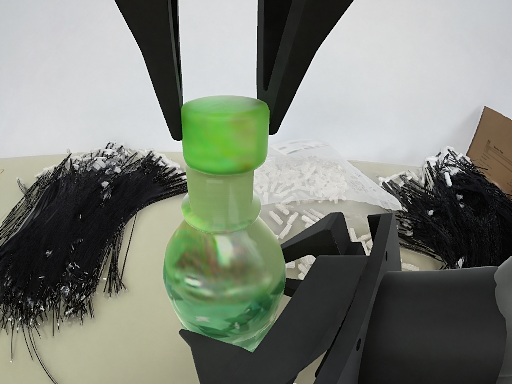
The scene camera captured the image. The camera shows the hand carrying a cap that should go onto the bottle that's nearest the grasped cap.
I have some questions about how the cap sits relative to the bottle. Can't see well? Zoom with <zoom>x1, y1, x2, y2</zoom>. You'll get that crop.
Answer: <zoom>150, 80, 280, 210</zoom>
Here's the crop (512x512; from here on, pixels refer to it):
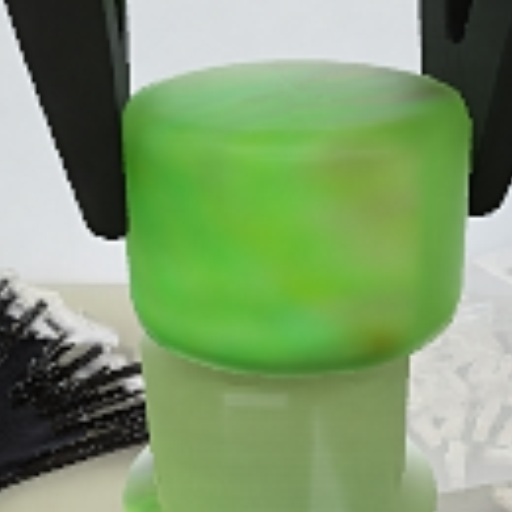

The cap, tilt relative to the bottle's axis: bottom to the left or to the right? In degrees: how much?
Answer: Right, 1°

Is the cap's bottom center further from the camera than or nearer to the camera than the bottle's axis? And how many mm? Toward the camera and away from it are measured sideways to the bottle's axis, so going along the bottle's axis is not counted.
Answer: Further, 4.1 mm

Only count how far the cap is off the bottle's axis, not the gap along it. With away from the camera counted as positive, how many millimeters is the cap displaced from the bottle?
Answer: 4.1 mm

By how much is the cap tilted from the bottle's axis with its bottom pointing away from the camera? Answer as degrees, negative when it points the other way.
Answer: 0

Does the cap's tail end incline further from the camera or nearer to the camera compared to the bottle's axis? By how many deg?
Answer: 0°
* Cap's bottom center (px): (296, 293)
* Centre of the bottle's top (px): (275, 333)
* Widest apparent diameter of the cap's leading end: 327 px
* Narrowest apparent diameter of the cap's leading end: 147 px
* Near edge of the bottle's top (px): (273, 408)
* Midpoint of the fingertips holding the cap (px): (290, 204)
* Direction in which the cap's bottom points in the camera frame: [-0.05, 0.82, 0.57]
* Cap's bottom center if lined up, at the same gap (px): (274, 314)
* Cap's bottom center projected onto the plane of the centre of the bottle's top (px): (296, 311)
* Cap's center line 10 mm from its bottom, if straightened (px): (297, 190)
